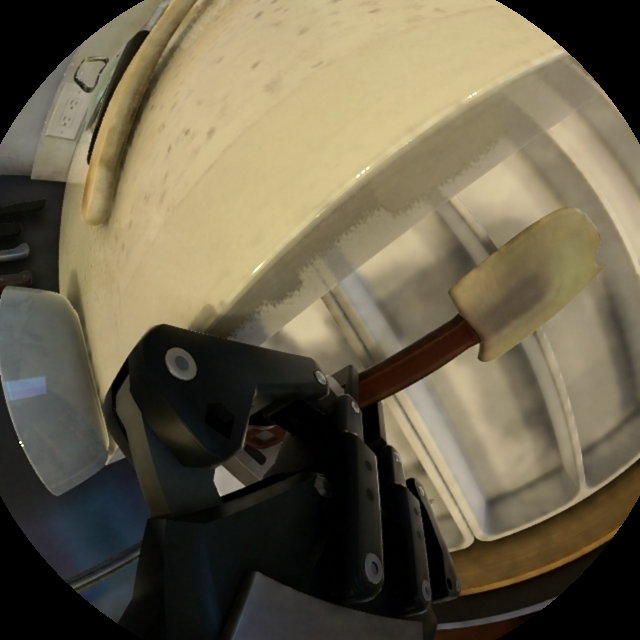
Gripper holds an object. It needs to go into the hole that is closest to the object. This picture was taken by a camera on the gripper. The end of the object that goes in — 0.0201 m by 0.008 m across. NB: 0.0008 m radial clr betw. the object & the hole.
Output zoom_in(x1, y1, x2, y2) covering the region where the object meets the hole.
zoom_in(180, 380, 280, 480)
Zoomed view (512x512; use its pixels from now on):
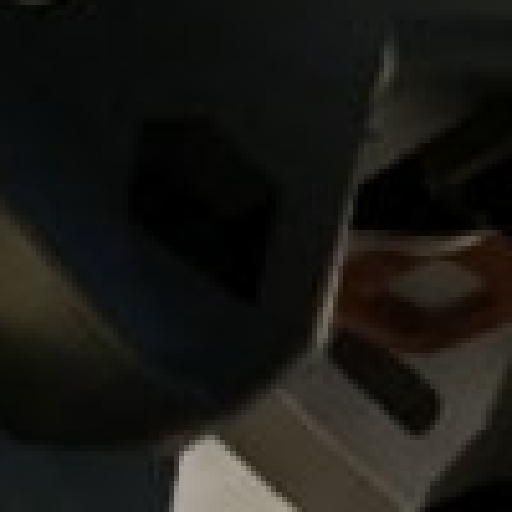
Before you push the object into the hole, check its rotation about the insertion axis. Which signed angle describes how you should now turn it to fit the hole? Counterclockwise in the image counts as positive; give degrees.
-8.4°
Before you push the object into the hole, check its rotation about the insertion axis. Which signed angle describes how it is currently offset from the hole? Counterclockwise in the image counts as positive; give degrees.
+8.4°
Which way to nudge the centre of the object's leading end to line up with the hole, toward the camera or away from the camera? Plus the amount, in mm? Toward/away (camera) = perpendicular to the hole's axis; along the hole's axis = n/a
away, 6 mm
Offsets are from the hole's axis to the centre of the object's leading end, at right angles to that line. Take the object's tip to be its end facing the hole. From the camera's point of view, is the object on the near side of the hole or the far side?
The near side.
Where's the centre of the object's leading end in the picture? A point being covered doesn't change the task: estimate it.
[360, 314]
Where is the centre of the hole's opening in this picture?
[386, 378]
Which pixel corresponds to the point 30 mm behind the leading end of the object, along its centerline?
[486, 263]
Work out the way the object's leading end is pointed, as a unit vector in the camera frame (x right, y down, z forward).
[-0.72, 0.54, 0.43]
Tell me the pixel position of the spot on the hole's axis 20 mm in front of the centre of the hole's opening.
[464, 352]
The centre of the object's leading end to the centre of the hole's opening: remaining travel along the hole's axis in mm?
8 mm
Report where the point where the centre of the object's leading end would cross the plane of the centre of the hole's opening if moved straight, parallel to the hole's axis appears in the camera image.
[332, 325]
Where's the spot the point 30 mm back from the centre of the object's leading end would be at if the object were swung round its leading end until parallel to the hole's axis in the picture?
[484, 264]
